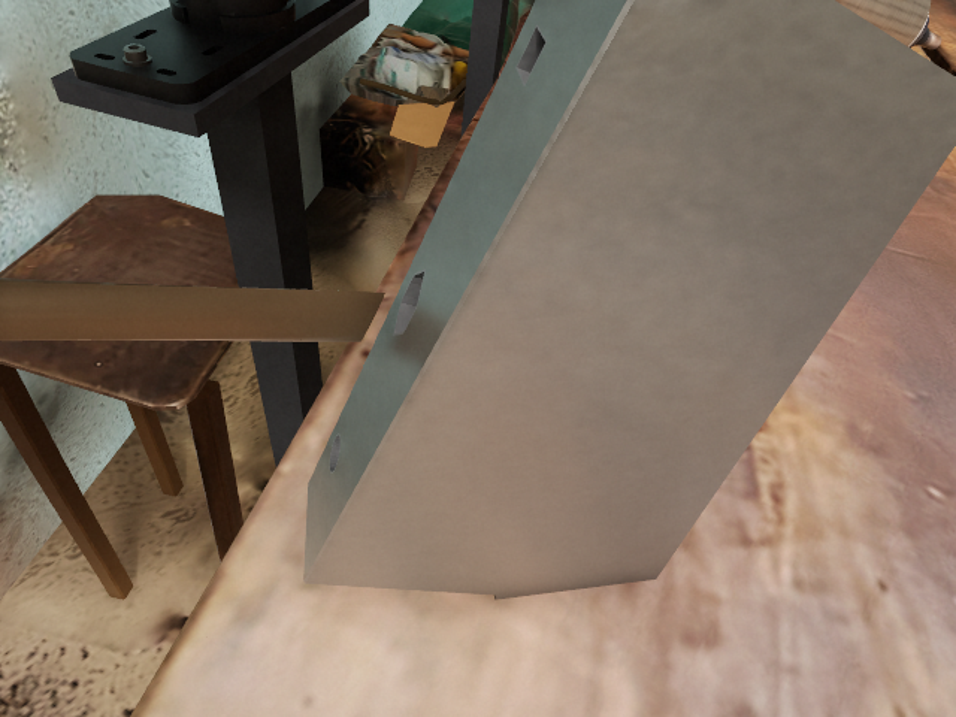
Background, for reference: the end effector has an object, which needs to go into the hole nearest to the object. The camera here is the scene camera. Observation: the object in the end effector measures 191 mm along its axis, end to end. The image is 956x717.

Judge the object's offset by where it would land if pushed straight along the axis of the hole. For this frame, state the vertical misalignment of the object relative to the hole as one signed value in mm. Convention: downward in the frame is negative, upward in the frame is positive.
-4.3 mm
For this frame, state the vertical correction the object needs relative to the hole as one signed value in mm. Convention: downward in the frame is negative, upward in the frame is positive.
+4.3 mm
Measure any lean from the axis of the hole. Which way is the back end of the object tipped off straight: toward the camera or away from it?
The back end is tipped toward the camera.
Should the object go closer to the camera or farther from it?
Closer
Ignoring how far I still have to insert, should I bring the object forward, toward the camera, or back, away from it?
I should bring it forward.
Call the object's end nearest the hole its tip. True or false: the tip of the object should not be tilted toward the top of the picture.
True
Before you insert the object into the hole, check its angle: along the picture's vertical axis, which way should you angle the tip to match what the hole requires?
Down
